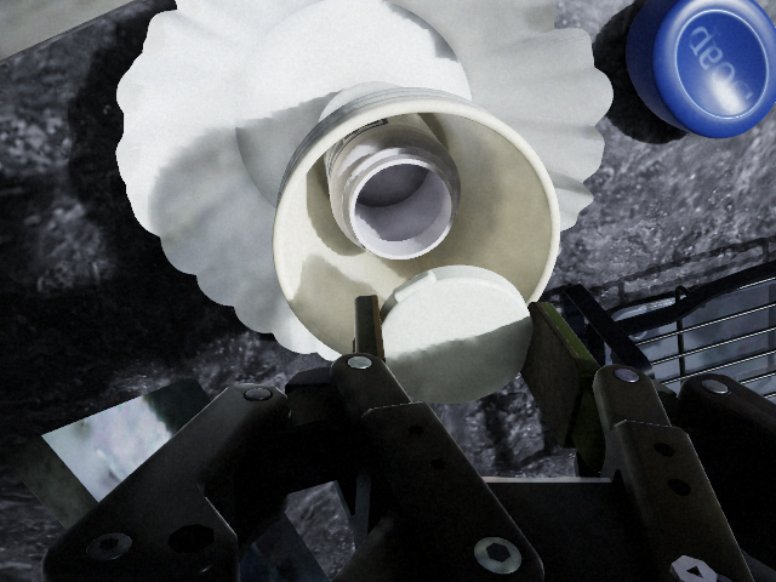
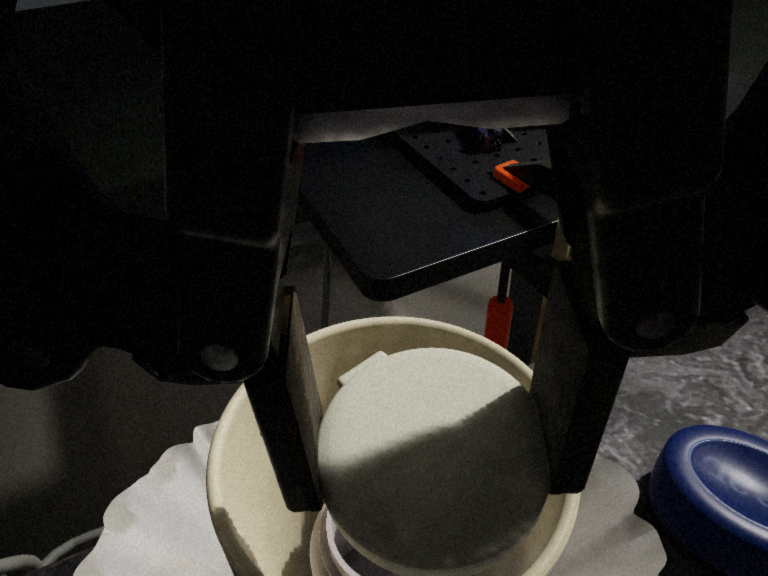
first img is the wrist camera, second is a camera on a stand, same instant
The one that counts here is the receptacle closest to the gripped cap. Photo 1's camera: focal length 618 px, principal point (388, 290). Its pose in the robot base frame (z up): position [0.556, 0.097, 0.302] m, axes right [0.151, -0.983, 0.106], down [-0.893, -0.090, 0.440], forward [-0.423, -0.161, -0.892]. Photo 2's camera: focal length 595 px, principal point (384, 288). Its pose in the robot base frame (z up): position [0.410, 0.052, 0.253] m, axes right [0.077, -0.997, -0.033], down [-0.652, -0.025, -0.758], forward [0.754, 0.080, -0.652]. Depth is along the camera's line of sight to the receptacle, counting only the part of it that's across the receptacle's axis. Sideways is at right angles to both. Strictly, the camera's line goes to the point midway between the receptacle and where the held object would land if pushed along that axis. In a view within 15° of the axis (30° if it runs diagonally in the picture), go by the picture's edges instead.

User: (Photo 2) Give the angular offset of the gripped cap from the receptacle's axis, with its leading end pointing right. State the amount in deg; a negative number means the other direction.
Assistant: 2

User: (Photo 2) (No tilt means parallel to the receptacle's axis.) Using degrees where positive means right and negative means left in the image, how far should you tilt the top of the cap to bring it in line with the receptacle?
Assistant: 2°

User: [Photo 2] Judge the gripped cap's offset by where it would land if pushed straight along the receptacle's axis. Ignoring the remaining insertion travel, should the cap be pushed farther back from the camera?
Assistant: Yes.

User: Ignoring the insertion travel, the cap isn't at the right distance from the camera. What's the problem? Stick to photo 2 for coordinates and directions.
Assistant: It's too close to the camera.

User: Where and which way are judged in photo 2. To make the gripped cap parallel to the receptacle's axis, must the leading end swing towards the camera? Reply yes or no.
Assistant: yes

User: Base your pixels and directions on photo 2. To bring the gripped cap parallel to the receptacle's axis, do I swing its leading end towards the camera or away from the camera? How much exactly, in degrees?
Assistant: towards, 7°
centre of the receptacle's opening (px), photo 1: (420, 249)
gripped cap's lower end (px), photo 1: (451, 330)
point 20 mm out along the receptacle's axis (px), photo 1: (431, 278)
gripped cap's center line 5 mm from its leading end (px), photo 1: (454, 341)
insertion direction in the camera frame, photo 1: [-0.11, -0.44, 0.89]
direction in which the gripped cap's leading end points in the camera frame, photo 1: [-0.06, -0.55, 0.83]
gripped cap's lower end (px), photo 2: (432, 460)
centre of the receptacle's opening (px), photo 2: (392, 441)
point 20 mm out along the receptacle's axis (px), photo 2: (390, 385)
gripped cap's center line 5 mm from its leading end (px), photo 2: (432, 448)
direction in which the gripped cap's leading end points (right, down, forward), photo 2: [0.07, 0.67, 0.74]
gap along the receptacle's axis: 17.8 mm
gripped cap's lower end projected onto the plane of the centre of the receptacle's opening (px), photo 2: (430, 508)
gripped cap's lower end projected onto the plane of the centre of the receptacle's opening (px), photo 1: (440, 301)

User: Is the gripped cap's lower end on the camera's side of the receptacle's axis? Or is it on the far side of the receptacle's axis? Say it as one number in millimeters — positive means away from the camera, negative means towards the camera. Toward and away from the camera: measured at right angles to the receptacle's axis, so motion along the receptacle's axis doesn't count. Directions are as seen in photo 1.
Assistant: 18.6

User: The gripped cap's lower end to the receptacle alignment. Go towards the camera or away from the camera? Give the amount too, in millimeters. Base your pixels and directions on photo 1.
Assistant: towards, 18.6 mm
